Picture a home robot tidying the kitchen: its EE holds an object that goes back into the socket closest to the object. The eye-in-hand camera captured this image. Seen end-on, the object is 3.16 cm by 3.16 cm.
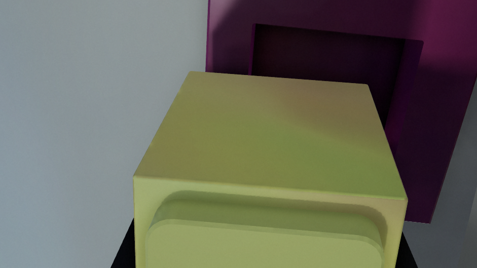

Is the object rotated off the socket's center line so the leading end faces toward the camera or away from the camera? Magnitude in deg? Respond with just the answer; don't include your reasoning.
away, 7 deg
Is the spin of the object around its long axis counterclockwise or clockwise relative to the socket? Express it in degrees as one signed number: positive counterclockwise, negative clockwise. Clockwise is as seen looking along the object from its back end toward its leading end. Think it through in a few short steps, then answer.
Across its leading end, its midline runs from [187, 150] to [356, 163]
Matched to the socket, that would run from [187, 147] to [356, 166]
So it's rolled about 2° counterclockwise
=> 2
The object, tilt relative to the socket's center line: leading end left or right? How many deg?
left, 1 deg
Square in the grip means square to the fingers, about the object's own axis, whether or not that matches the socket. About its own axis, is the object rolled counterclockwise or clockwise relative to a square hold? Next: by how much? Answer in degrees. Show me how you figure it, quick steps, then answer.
Across its leading end, its midline runs from [187, 150] to [356, 163]
Square in the fingers, that would run from [188, 160] to [357, 153]
So it's rolled about 8° clockwise
=> clockwise, 8 deg
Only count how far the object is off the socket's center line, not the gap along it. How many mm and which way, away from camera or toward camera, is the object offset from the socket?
2.7 mm away from the camera.
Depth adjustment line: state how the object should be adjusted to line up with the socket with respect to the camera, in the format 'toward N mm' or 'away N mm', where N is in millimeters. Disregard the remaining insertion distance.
toward 2.7 mm
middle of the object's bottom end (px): [271, 156]
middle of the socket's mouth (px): [325, 106]
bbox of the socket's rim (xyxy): [240, 23, 424, 179]
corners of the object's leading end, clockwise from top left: [188, 70], [368, 83], [346, 234], [187, 220]
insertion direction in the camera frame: [0.09, -0.51, 0.86]
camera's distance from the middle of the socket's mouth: 11.7 cm
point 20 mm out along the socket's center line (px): [328, 162]
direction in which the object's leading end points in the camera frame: [0.07, -0.40, 0.91]
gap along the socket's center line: 14.8 mm
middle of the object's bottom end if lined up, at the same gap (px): [327, 145]
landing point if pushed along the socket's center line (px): [275, 117]
